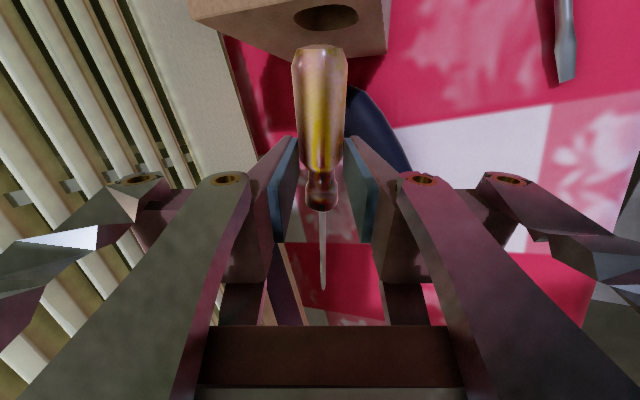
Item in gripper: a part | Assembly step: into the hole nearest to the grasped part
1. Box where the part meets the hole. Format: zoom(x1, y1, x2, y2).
zoom(170, 0, 520, 350)
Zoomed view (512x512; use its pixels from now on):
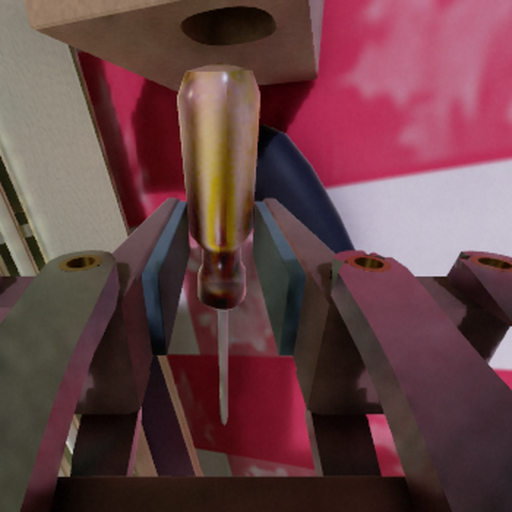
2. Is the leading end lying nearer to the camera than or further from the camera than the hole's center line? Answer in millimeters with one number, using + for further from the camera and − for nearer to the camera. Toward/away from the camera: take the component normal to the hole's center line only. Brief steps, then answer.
Leading end at [218, 62], hole at [229, 28]
Gap along the axis ≈ 6.5 mm
Pushed straight in, it lands at [218, 31]
Its miss has a component of 2.4 px further from the camera
Scale that way ≈ 1.51 px/mm
Offset = 2.4 / 1.51 = 1.6 mm
Answer: 1.6
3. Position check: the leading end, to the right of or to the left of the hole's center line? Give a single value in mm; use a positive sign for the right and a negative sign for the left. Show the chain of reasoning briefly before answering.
Leading end at [218, 62], hole at [229, 28]
Gap along the axis ≈ 6.5 mm
Pushed straight in, it lands at [218, 31]
Its miss has a component of 11.1 px to the left
Scale that way ≈ 3.85 px/mm
Offset = 11.1 / 3.85 = 2.9 mm
Answer: -2.9
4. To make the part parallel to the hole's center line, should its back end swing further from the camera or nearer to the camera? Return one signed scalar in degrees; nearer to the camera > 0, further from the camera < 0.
13
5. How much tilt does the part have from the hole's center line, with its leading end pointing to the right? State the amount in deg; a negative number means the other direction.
1
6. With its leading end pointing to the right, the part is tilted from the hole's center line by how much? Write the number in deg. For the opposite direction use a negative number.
1
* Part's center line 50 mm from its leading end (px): [221, 231]
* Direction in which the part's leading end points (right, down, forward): [-0.02, -0.79, -0.61]
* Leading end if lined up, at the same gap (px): [229, 60]
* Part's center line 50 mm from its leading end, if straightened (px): [223, 242]
